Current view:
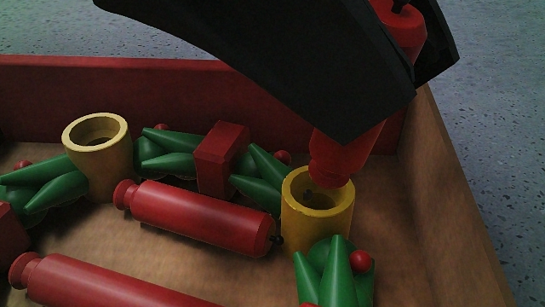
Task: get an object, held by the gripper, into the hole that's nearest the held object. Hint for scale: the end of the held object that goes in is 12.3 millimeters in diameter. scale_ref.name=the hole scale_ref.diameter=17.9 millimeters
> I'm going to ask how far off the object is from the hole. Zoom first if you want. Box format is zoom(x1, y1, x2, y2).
zoom(230, 80, 420, 270)
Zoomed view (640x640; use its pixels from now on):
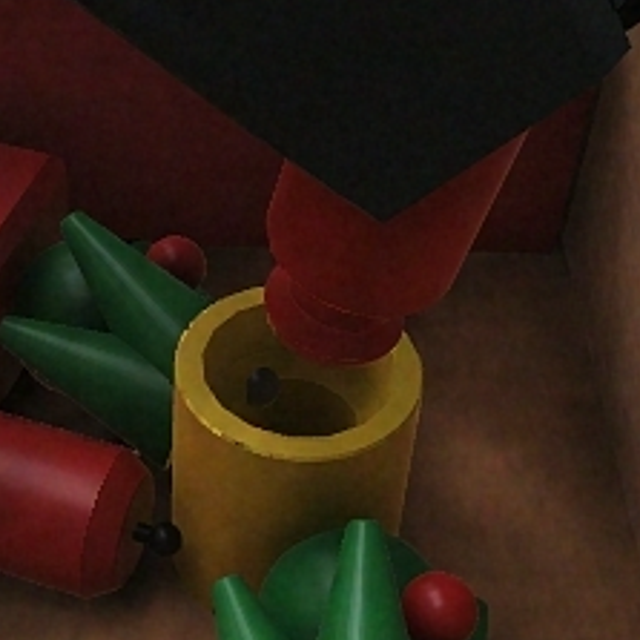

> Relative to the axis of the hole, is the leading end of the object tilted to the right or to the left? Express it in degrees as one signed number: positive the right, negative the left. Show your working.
Leading end at (328, 320)
10 mm back along its center line: (361, 242)
If it were straight, that would be at (338, 231)
The difference has a component of 23.3 px to the right
At about 12.34 px/mm, that's 23.3 / 12.34 = 1.9 mm
Its top leans asin(1.9 / 10) = 11° that way, so its leading end points to the left
=> -11

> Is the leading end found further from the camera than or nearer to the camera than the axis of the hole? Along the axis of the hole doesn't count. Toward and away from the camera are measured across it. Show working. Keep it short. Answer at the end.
Leading end at (328, 320), hole at (299, 365)
Gap along the axis ≈ 13.7 mm
Pushed straight in, it lands at (316, 428)
Its miss has a component of 60.6 px nearer to the camera
Scale that way ≈ 7.62 px/mm
Offset = 60.6 / 7.62 = 8.0 mm
=> Nearer

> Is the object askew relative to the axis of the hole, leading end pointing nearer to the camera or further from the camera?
Further
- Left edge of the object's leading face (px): (260, 303)
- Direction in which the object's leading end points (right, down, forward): [-0.17, 0.67, 0.73]
